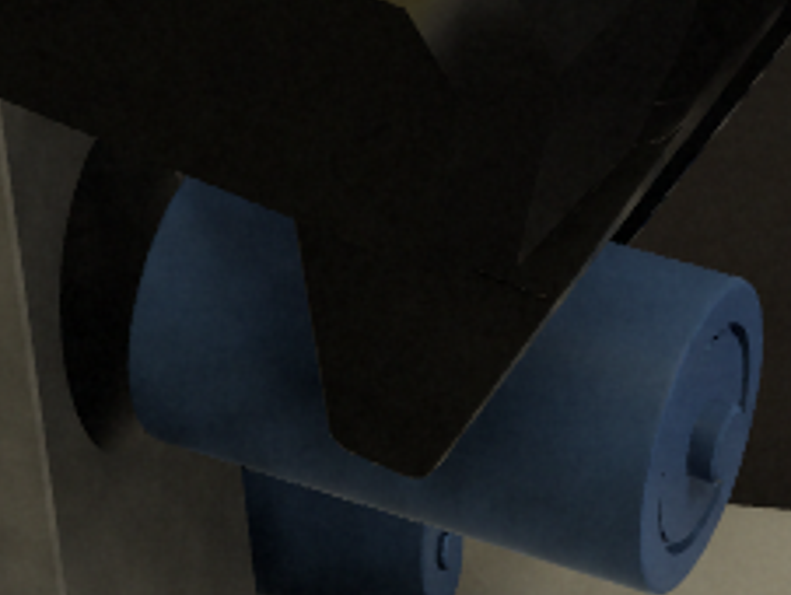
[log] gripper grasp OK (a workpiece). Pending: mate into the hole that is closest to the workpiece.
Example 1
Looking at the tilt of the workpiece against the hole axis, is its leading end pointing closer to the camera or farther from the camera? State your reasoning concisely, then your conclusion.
If it were straight, the workpiece would be seen about 69° from end-on
It's seen about 68° from end-on
Its rear end leans 69 - 68 = 1° closer to the camera, so its leading end points farther from the camera
=> farther

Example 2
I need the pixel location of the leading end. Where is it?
(193, 287)

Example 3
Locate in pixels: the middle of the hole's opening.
(125, 284)

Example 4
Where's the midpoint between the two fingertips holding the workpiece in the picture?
(458, 388)

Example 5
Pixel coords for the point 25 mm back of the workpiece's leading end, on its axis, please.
(406, 351)

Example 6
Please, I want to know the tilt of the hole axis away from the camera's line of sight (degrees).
68

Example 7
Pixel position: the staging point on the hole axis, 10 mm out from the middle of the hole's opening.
(212, 289)

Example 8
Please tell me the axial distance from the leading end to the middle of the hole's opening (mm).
7.6

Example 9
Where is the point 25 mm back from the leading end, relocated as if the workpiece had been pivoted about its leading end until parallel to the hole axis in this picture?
(416, 299)

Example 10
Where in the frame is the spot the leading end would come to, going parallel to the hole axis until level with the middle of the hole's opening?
(127, 284)
